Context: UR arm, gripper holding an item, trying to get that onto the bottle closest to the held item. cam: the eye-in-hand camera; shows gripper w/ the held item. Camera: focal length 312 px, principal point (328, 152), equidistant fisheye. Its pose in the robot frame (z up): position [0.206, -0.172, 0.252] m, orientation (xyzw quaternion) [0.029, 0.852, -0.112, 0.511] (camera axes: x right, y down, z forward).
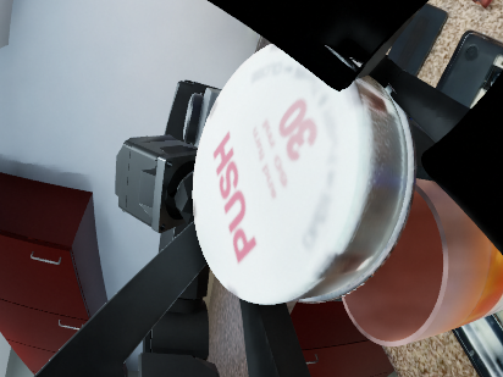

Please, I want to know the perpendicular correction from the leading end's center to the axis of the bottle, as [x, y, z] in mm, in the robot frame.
[3.3, 21.0, 0.0]
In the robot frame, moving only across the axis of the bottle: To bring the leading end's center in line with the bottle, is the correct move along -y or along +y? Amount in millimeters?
21 mm +y
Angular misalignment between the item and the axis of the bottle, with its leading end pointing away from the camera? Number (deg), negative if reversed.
20.7
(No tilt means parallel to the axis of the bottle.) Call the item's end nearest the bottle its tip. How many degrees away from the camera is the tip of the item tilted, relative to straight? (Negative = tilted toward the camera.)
20.7°
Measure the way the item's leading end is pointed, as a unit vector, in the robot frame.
[0.35, -0.01, -0.94]
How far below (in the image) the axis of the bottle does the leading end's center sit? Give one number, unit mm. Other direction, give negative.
-21
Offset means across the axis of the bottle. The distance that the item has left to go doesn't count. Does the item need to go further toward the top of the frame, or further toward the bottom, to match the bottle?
Further toward the bottom
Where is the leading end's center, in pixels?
(300, 174)
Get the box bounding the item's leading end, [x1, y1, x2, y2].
[232, 57, 416, 302]
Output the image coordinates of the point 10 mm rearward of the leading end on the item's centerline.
(266, 167)
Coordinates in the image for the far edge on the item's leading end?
(233, 179)
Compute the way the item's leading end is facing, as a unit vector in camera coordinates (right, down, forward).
[0.65, 0.20, 0.73]
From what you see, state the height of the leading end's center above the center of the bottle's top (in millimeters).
28
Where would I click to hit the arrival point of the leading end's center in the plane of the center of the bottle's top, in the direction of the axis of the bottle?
(391, 187)
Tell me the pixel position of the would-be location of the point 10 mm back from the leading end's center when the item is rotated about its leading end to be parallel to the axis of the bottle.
(259, 168)
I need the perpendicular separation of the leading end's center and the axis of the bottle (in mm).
21
